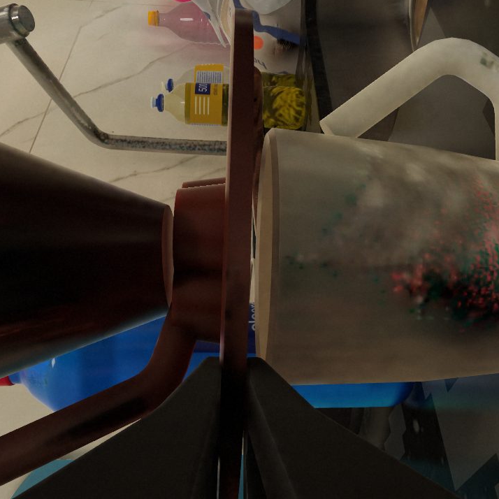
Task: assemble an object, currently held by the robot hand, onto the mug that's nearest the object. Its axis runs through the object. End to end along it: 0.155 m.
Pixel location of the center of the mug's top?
[262, 255]
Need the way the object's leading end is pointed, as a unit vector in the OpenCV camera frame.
[1.00, 0.03, 0.07]
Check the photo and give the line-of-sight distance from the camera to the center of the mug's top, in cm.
18.6 cm
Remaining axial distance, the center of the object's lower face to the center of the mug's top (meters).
0.0083 m
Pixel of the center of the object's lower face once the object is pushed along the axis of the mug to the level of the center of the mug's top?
[268, 257]
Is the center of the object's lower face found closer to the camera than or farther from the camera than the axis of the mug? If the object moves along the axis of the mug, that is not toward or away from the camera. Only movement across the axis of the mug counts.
Closer
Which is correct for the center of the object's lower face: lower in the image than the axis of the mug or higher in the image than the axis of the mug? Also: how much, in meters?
0.0004 m lower
